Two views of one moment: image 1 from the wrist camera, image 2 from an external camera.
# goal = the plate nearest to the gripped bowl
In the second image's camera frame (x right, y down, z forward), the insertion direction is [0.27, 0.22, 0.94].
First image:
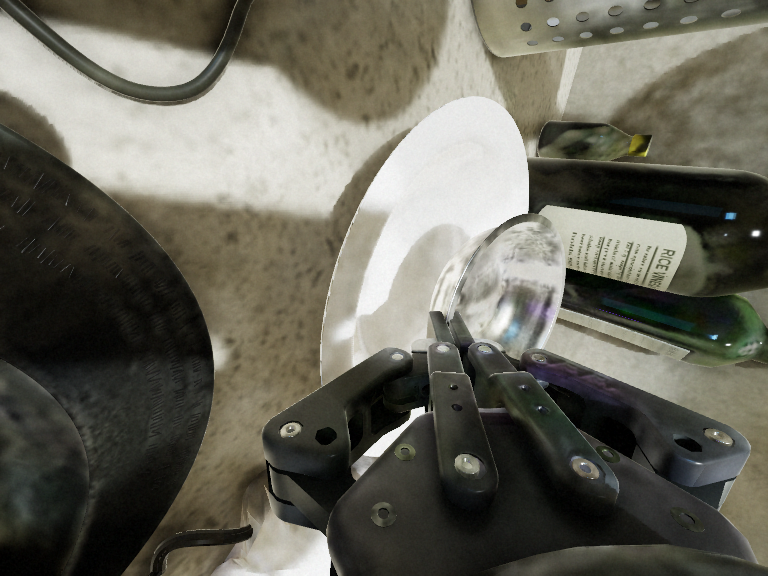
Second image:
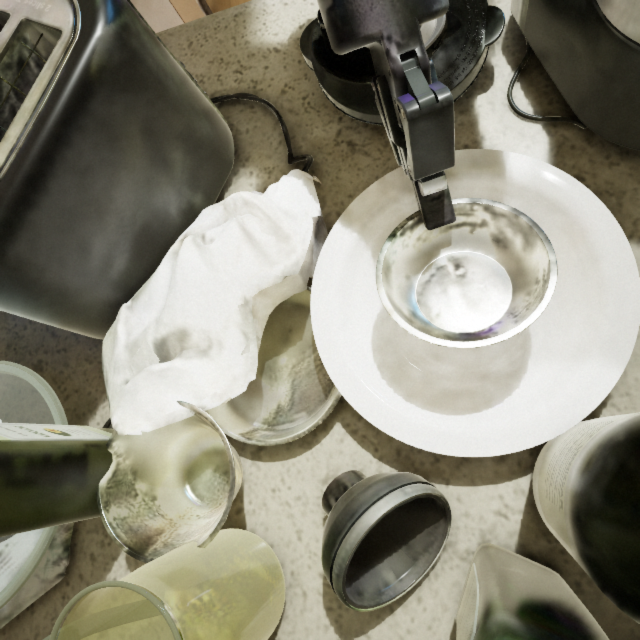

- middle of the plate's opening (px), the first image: (457, 294)
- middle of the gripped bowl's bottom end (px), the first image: (470, 298)
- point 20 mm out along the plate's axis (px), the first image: (485, 304)
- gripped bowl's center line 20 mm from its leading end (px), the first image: (496, 308)
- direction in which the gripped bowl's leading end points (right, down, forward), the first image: [-0.58, -0.26, 0.77]
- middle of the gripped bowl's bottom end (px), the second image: (462, 291)
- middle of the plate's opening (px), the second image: (462, 293)
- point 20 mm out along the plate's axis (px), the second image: (462, 285)
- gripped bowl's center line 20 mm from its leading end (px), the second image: (462, 276)
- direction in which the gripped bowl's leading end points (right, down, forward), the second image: [0.24, 0.45, 0.86]
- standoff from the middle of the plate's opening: 9.4 mm
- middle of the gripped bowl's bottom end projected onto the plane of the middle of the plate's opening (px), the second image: (463, 294)
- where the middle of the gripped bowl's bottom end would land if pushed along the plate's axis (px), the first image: (458, 294)
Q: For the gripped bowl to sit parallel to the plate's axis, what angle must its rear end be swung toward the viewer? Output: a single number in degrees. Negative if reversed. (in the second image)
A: +14
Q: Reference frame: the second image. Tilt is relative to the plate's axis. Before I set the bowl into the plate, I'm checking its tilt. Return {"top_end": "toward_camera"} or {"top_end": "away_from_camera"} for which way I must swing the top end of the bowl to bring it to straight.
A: {"top_end": "toward_camera"}
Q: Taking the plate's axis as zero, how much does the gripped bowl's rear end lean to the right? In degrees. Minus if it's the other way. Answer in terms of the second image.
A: +1
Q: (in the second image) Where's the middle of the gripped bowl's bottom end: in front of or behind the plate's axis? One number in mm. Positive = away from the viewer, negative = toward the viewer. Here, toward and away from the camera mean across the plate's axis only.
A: -0.8
